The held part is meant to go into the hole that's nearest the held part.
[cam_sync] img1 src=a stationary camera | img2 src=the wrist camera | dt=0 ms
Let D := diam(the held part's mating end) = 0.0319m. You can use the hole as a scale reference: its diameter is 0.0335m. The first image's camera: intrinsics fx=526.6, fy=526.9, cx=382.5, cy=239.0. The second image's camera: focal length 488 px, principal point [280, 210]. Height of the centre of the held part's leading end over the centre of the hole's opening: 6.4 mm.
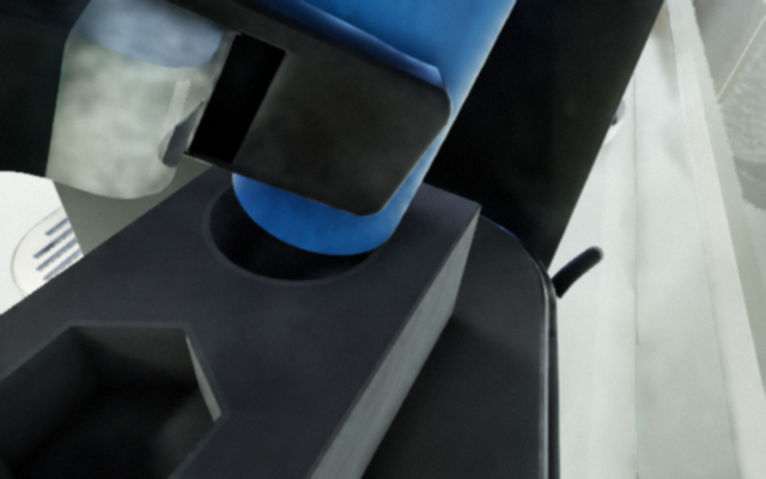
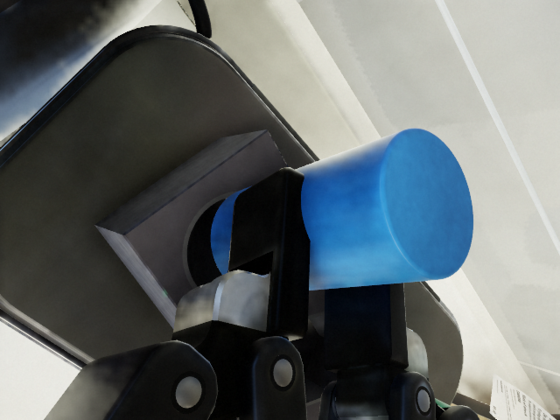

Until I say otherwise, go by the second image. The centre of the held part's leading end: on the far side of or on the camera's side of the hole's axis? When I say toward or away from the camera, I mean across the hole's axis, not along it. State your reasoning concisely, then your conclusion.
The second image: leading end at [255, 240], hole at [239, 249]
The first image: leading end at [318, 193], hole at [298, 217]
Let g be the gap along the axis, d the offset away from the second image's camera, and s the offset downward in the second image
s ≈ -3.7 mm
In the second image it looks 4.0 mm out along the axis: 0.47 g + 0.88 d + 0.02 s = 4.0
In the first image it looks 4.3 mm out along the axis: 0.76 g - 0.65 d - 0.06 s = 4.3
Solving: g = 6.4 mm, d = 1.2 mm
So: far side
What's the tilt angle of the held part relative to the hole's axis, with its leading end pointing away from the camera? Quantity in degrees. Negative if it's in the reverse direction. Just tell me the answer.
-4
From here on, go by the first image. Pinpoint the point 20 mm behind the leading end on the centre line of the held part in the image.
[349, 101]
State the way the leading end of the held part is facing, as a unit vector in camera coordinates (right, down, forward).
[-0.33, 0.68, 0.65]
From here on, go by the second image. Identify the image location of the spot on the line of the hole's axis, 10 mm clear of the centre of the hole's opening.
[255, 253]
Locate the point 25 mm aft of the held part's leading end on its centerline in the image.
[313, 229]
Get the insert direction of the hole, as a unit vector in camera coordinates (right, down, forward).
[-0.53, -0.05, 0.85]
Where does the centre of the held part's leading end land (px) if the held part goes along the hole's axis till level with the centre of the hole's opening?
[245, 238]
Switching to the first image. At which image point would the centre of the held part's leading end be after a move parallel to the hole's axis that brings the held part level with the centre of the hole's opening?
[318, 220]
